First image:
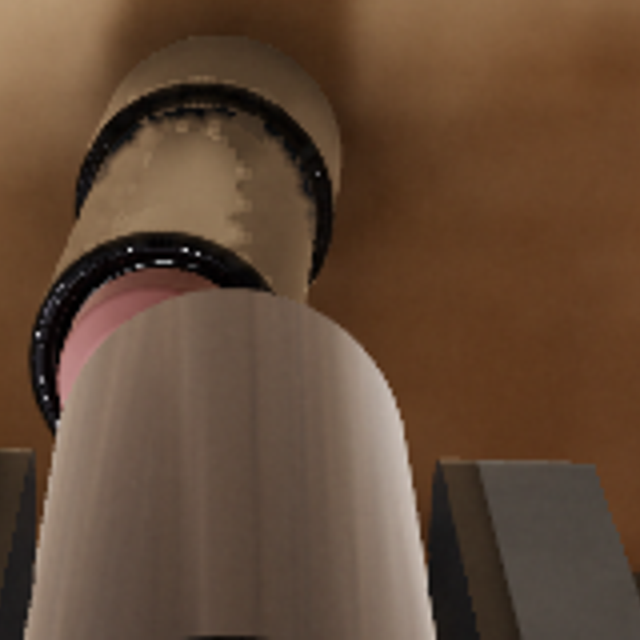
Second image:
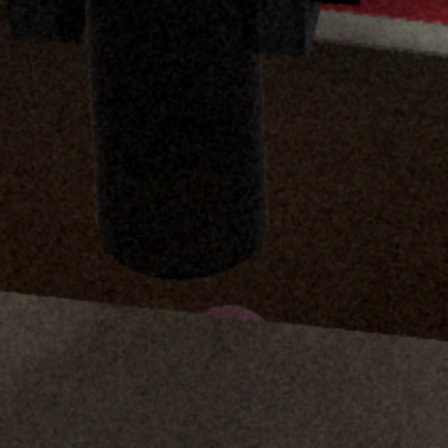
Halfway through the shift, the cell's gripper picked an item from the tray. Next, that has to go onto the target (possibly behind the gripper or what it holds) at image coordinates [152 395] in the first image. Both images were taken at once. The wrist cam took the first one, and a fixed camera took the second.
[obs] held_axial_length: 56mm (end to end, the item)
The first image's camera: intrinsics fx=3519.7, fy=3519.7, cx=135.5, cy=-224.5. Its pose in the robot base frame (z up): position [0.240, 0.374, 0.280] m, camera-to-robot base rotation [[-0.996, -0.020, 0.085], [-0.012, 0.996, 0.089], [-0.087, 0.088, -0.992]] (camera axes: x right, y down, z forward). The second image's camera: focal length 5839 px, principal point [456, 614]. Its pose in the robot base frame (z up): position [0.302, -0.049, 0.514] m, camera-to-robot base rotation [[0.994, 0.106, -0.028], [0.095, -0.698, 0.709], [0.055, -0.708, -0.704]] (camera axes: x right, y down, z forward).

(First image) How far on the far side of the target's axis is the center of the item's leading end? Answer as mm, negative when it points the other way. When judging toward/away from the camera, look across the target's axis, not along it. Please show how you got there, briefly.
The first image: leading end at [230, 460], target at [152, 395]
The second image: leading end at [182, 223], target at [229, 328]
Let g be the gap along the axis, d the offset away from the first image's camera, and s the offset to the right in the first image
s ≈ 5.1 mm
In the first image it looks 2.0 mm out along the axis: 0.27 g + 0.96 d - 0.04 s = 2.0
In the second image it looks 11.2 mm out along the axis: 0.74 g + 0.63 d + 0.22 s = 11.2
Solving: g = 15.3 mm, d = -2.0 mm
Answer: -2.0
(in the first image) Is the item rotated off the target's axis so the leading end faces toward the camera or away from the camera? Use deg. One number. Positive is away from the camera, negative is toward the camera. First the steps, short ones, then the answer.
Leading end at [230, 460]
20 mm back along its center line: [230, 577]
If it were straight, that would be at [205, 579]
The difference has a component of 7.9 px toward the camera
At about 20.5 px/mm, that's 7.9 / 20.5 = 0.4 mm
Its rear end leans asin(0.4 / 20) = 1° that way, so its leading end points away from the camera
Answer: +1
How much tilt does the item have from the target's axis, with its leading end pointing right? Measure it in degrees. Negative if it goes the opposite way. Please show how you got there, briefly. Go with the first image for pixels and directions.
Leading end at [230, 460]
20 mm back along its center line: [230, 577]
If it were straight, that would be at [205, 579]
The difference has a component of 24.1 px right
At about 21.17 px/mm, that's 24.1 / 21.17 = 1.1 mm
Its rear end leans asin(1.1 / 20) = 3° that way, so its leading end points left
Answer: -3
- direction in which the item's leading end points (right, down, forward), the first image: [0.03, -0.08, 1.00]
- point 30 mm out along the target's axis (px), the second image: [237, 119]
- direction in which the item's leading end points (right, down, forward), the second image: [0.00, 0.71, 0.71]
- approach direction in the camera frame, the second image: [-0.06, 0.71, 0.70]
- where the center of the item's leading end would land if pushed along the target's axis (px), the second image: [179, 327]
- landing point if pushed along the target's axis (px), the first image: [246, 386]
